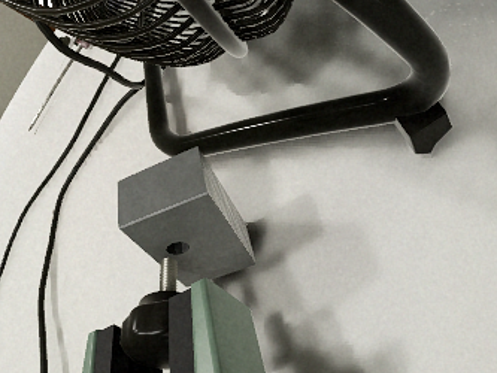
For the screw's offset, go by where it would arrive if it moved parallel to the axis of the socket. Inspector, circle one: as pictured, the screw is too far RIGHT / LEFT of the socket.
Left
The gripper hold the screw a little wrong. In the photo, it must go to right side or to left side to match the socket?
Right side
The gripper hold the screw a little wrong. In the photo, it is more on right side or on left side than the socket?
Left side
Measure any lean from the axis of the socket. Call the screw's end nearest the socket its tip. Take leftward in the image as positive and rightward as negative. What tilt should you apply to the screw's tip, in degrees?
6.4°
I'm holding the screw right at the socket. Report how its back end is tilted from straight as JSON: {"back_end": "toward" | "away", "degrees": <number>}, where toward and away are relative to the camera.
{"back_end": "toward", "degrees": 8.4}
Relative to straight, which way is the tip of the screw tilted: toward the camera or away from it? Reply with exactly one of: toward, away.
away
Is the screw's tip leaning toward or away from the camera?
It's leaning away from the camera.
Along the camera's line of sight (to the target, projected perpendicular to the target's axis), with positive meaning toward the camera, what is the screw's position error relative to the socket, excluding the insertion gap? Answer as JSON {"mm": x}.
{"mm": -5.8}
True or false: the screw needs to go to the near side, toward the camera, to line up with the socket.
True
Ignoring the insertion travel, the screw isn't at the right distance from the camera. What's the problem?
It's too far from the camera.
